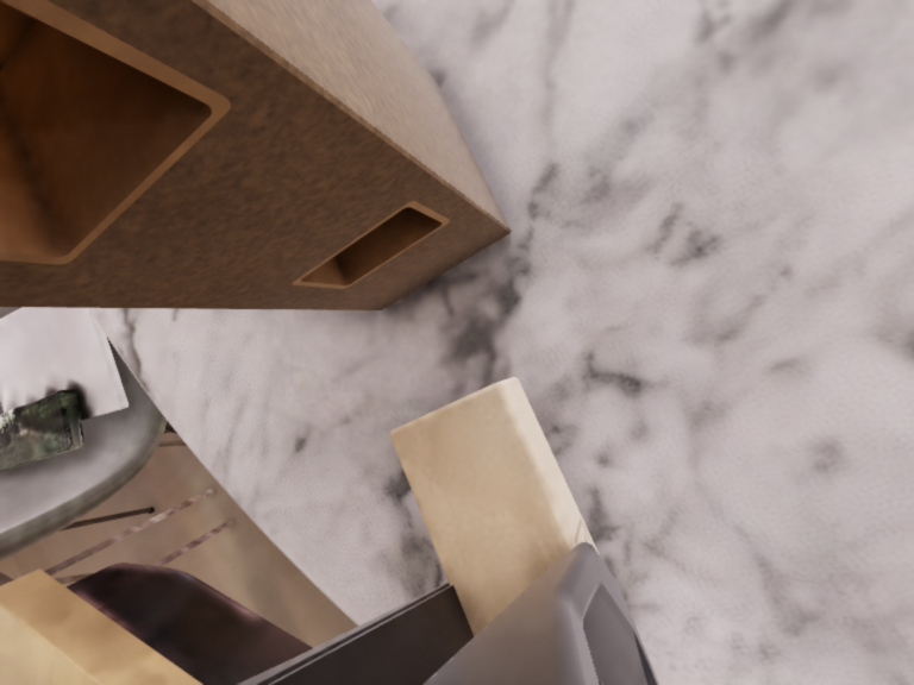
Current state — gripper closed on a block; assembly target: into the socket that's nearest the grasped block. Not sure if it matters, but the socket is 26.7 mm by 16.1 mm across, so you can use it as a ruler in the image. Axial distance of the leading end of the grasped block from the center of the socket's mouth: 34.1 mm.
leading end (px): [453, 403]
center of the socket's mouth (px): [373, 251]
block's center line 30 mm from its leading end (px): [517, 550]
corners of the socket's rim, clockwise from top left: [298, 281], [408, 205], [443, 223], [347, 285]
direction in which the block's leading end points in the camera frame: [-0.40, -0.90, 0.16]
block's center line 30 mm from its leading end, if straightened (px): [520, 545]
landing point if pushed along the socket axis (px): [383, 253]
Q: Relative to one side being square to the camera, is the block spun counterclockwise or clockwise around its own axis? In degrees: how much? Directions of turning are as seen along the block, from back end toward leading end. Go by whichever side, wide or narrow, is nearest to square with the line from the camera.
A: counterclockwise, 23 degrees
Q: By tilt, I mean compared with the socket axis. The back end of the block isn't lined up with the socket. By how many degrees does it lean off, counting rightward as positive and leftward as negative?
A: -2°
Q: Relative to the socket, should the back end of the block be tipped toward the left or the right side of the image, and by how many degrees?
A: Toward the right side, 2 degrees
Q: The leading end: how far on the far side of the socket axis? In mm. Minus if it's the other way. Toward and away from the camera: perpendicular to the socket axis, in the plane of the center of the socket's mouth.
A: 3
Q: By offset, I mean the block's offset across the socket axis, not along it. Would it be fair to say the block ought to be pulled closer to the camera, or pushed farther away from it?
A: pulled
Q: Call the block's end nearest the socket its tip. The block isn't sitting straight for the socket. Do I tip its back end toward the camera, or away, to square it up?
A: Away
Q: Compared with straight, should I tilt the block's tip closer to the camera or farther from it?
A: Closer to the camera.
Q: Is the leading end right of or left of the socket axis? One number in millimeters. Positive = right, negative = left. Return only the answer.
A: 2
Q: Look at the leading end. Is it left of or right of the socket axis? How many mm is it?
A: right, 2 mm
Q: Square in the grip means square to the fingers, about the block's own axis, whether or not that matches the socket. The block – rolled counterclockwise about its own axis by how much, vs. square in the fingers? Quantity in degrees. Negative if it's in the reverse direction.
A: 0
